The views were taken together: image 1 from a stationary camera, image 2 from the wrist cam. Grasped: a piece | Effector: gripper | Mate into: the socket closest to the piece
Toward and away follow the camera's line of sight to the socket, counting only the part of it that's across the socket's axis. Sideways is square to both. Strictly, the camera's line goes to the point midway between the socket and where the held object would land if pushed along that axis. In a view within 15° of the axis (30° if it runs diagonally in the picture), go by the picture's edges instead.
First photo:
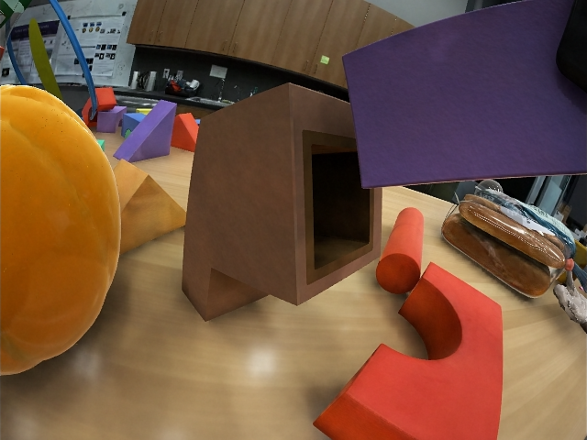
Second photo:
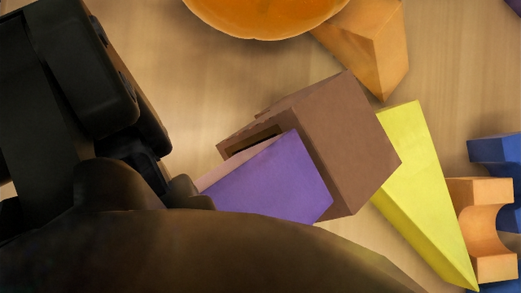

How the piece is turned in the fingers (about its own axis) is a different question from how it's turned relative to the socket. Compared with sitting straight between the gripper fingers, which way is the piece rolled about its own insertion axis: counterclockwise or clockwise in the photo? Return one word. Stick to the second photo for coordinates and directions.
counterclockwise
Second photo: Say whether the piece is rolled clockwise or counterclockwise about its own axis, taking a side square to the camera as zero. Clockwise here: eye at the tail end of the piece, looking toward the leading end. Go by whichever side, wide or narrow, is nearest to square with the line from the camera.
clockwise
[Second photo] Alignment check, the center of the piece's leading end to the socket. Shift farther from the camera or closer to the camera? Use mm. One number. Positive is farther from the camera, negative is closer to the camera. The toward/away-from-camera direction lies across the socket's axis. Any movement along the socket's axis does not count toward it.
+24.6
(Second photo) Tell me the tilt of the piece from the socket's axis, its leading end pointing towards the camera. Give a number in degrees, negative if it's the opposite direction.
-7
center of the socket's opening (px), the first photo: (346,202)
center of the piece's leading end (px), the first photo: (381,127)
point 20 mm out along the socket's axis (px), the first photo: (399,206)
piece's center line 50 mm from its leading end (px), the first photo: (541,101)
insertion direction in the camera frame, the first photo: [-0.73, -0.10, 0.68]
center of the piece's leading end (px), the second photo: (283,175)
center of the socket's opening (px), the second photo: (270,174)
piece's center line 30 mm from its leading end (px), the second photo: (245,207)
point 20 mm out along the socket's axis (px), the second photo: (245,194)
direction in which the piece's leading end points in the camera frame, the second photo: [0.55, -0.38, 0.74]
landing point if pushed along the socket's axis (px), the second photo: (301,161)
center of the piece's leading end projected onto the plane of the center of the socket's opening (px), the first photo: (342,131)
